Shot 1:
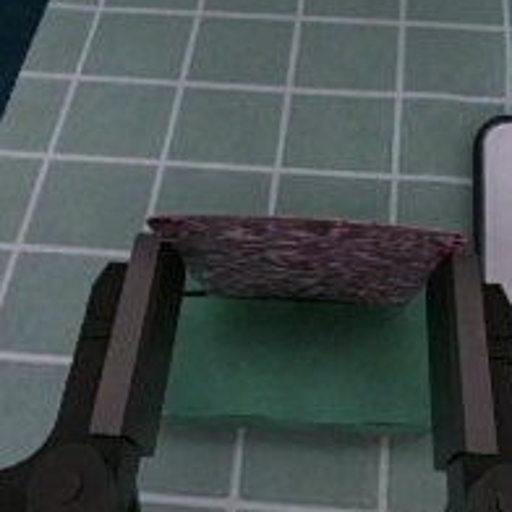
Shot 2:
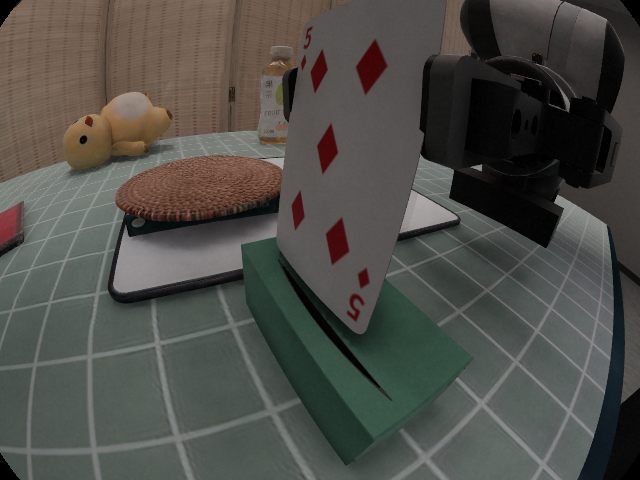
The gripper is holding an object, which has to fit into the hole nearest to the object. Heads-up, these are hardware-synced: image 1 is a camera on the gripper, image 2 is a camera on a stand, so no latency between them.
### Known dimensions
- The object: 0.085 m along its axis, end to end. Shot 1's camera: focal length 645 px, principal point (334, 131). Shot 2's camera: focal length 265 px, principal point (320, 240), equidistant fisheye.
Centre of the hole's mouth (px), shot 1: (268, 294)
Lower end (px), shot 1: (307, 300)
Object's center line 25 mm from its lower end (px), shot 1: (307, 285)
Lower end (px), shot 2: (307, 282)
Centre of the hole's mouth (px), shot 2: (319, 319)
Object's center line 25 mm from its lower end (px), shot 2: (319, 210)
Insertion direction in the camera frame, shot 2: [-0.10, 0.84, 0.53]
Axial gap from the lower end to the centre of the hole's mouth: 4.8 mm
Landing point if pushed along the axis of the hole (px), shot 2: (306, 292)
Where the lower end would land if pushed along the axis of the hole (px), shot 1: (307, 304)
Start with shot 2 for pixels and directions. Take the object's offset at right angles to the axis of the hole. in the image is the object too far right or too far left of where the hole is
too far left
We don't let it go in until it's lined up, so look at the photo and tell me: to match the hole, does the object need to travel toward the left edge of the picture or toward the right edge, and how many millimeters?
Toward the right edge, 5.0 mm
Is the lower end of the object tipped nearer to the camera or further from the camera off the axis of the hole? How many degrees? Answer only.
6° nearer
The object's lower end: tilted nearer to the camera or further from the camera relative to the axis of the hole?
Nearer
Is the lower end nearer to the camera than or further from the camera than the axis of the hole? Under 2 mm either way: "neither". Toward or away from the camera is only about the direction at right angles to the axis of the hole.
Further
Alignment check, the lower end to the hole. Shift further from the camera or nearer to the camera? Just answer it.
Nearer
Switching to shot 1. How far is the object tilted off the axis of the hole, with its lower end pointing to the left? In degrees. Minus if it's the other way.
1
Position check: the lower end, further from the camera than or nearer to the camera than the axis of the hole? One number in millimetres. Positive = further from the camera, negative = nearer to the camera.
-6.3
